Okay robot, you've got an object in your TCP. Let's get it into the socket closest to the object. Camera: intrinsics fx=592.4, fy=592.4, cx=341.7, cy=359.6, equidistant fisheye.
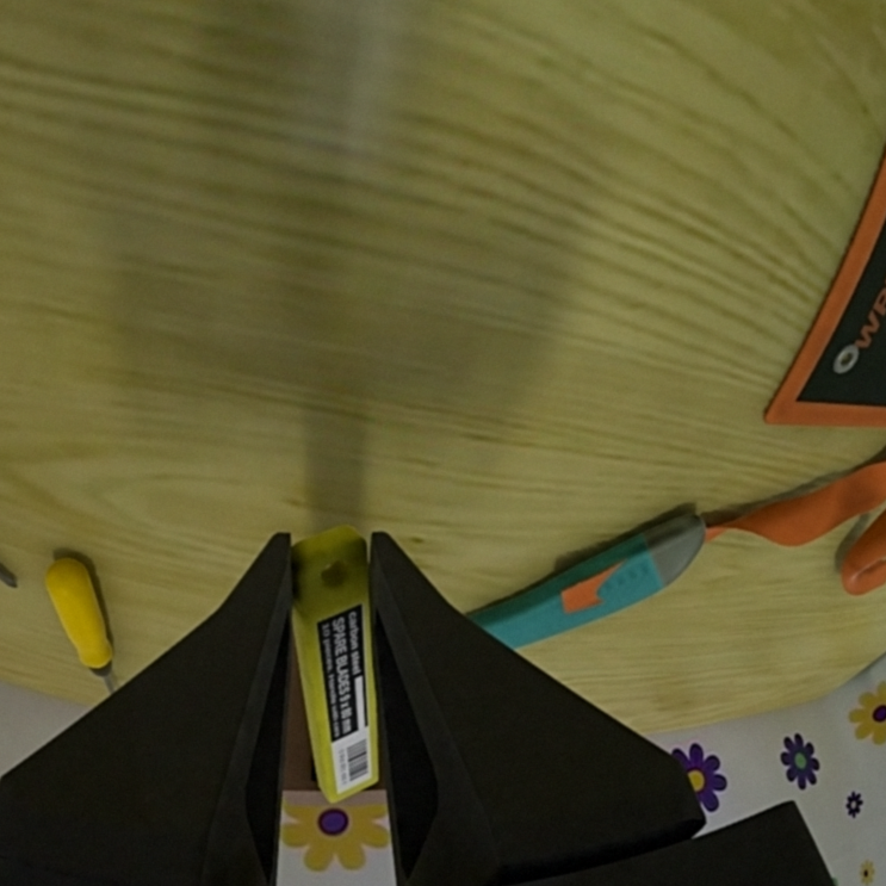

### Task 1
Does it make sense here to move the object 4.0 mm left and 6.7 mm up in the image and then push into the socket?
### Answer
No. Swing the object's back end 13.2 deg down in the image, pivoting on its leading end. Twist it 29.1 deg clockwise, as seen from its back end. Then make that move, and slide it straight in.
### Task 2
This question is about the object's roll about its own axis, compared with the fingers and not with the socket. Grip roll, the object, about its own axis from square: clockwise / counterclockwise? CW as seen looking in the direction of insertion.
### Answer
Counterclockwise
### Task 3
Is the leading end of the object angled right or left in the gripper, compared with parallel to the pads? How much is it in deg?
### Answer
Right, 3.8 deg
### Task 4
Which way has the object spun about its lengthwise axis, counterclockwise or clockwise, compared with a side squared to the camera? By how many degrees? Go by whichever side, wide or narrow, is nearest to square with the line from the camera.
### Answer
Counterclockwise, 24.7 deg
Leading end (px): (348, 784)
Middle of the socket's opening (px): (336, 767)
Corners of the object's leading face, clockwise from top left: (318, 786), (366, 763), (379, 781), (330, 805)
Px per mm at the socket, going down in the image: 2.9
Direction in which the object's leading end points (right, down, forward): [0.05, 0.92, 0.39]
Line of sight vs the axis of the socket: 14.5 deg
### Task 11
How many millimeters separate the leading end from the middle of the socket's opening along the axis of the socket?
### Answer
Can't tell exactly from nearly end-on: about 0 to 19 mm. A look from the side would settle it.
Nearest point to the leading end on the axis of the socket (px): (335, 764)
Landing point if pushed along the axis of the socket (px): (349, 786)
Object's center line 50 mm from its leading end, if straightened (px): (344, 739)
